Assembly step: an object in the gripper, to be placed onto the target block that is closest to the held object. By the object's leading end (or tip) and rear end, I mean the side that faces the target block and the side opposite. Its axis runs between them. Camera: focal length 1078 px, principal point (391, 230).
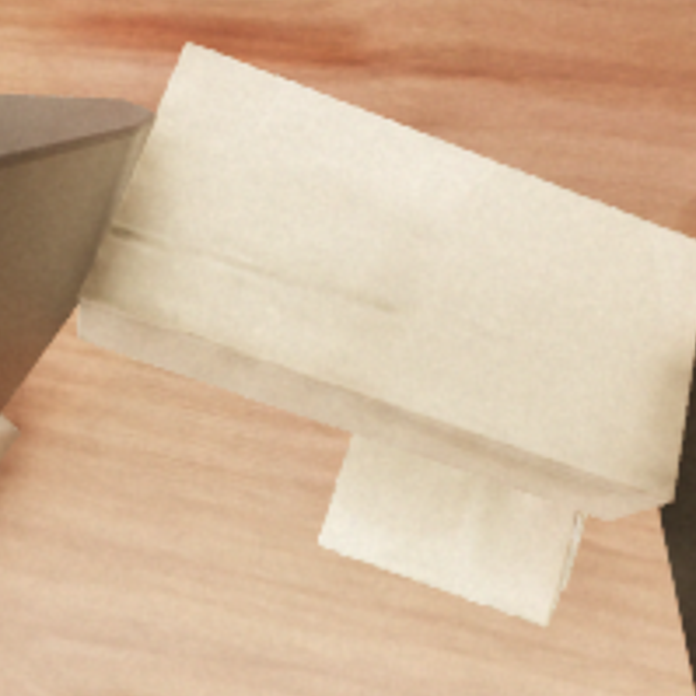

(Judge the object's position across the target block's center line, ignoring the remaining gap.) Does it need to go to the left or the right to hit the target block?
right
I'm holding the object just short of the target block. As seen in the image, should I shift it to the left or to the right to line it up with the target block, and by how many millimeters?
To the right, 6 mm
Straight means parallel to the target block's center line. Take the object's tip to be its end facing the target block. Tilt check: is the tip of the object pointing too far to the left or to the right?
left
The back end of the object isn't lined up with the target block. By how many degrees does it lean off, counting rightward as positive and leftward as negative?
+28°
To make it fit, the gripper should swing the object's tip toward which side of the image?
Right
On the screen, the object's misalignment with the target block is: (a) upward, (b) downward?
(a) upward
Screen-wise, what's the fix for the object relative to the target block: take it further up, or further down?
Take it further down on the screen.
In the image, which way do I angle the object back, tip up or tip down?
Tip up
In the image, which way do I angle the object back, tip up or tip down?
Tip up
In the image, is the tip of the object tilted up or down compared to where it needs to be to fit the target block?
down
